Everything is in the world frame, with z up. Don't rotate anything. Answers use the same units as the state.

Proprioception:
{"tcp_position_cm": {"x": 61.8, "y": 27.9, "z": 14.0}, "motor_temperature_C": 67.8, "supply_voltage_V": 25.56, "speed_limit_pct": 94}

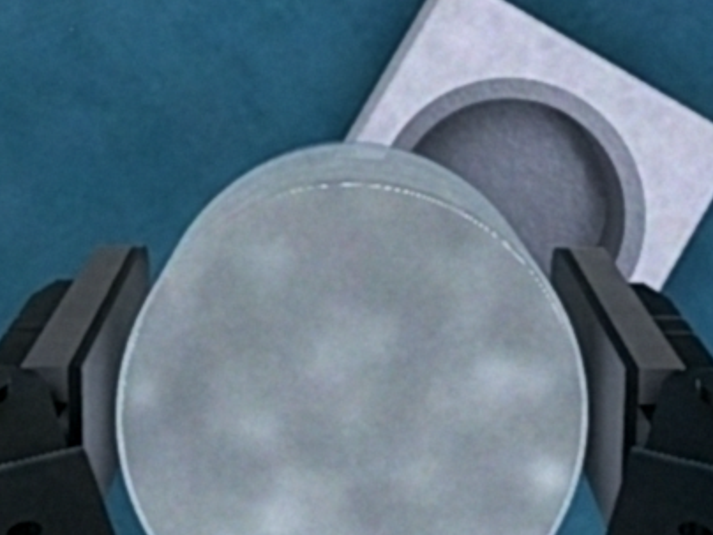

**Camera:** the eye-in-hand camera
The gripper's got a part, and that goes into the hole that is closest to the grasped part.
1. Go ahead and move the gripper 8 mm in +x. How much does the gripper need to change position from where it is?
{"x": 0.8, "y": 0.0, "z": 0.0}
